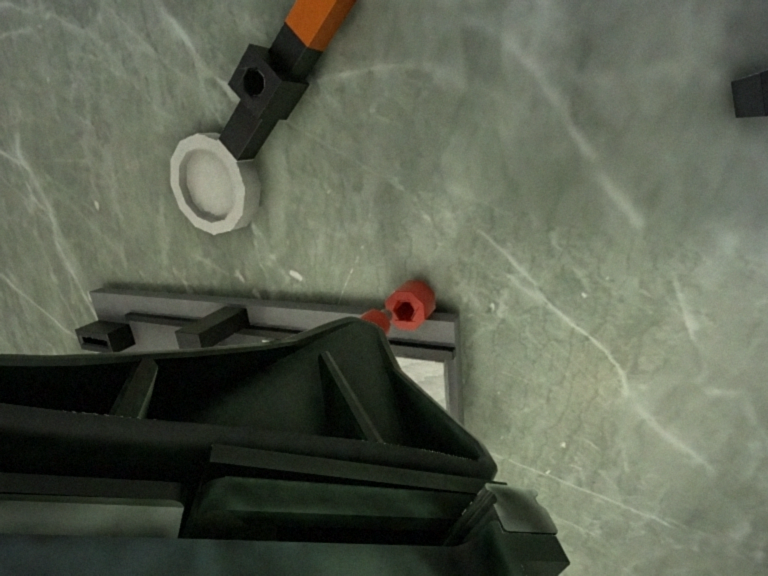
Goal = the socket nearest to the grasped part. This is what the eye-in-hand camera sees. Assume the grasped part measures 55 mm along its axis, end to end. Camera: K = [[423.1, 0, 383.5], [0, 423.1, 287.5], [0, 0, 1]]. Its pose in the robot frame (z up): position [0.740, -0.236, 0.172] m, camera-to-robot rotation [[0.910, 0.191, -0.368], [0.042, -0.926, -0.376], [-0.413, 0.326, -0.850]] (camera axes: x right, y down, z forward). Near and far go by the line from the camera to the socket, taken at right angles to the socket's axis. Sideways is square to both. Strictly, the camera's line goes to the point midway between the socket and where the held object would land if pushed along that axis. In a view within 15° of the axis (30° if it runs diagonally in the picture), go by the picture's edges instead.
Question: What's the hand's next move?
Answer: Tilt the grasped part's tail end 4° to the far side, pivoting on its leading end. Shift the grasped part 4 mm toward the bottom of the picture and 3 mm to the near side. Then guide it straight in.
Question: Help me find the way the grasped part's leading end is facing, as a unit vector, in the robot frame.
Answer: [-0.03, -0.07, -1.00]
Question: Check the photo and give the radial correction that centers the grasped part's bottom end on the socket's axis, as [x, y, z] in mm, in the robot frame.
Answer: [5.2, 0.3, 0.0]
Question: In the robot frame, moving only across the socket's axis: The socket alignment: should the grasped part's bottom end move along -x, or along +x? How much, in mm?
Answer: +x, 5 mm
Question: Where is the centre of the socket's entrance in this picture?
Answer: [404, 310]
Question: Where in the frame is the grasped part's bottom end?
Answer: [388, 313]
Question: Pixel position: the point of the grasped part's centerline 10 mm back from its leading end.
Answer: [379, 321]
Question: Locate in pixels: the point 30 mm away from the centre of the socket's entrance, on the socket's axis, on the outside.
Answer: [374, 341]
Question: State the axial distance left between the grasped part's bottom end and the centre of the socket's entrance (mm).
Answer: 5 mm
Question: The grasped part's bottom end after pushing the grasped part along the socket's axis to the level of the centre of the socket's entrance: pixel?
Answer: [393, 309]
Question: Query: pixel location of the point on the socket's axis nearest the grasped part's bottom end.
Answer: [399, 315]
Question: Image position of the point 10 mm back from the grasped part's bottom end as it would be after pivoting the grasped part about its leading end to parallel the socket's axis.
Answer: [378, 323]
